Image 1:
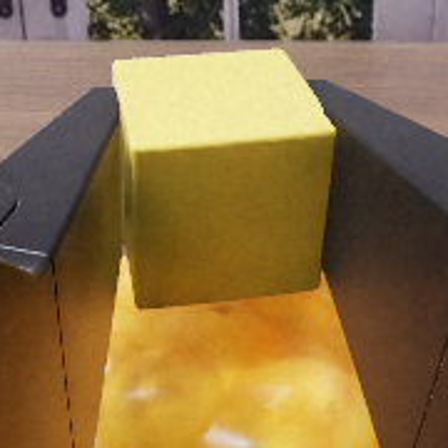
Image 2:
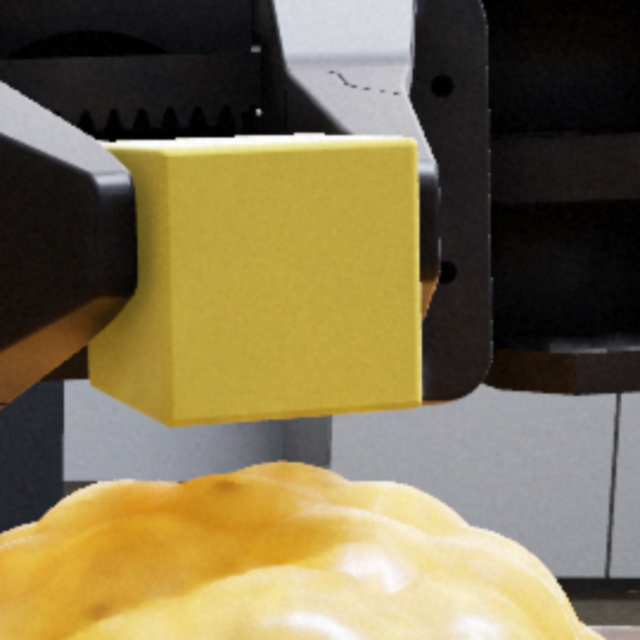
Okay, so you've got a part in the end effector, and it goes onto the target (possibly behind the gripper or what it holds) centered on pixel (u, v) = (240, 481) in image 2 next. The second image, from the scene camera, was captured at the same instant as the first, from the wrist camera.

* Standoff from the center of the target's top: 9 mm
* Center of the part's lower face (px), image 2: [247, 397]
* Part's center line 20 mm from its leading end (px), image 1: [216, 123]
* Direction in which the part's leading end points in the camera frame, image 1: [0.04, 0.91, 0.40]

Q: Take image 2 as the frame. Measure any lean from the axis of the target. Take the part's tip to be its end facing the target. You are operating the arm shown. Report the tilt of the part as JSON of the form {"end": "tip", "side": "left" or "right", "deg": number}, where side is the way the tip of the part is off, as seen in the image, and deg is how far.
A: {"end": "tip", "side": "right", "deg": 3}

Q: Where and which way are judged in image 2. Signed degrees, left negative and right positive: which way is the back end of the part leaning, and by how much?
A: -3°
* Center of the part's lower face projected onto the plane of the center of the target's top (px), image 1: [212, 301]
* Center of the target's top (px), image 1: [211, 312]
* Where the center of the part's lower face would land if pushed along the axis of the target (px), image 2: [244, 491]
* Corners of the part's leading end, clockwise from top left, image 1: [118, 206], [274, 191], [321, 291], [135, 313]

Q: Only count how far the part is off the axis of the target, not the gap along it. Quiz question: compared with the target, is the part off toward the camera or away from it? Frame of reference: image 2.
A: Toward it

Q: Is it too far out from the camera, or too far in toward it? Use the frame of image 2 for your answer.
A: Too far in toward the camera, 3 mm.

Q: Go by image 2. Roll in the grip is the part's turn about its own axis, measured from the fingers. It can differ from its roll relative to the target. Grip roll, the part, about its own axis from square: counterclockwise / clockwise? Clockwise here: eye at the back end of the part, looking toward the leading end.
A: Counterclockwise
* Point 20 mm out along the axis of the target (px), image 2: [245, 283]
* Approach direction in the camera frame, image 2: [0.01, 0.98, 0.19]

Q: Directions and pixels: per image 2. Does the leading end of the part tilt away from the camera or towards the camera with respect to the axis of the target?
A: Towards

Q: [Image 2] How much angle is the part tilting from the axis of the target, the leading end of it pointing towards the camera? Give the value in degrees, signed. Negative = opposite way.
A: 7
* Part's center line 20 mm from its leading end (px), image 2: [241, 188]
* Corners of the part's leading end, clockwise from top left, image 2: [87, 387], [315, 370], [425, 409], [165, 429]
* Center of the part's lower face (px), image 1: [212, 246]
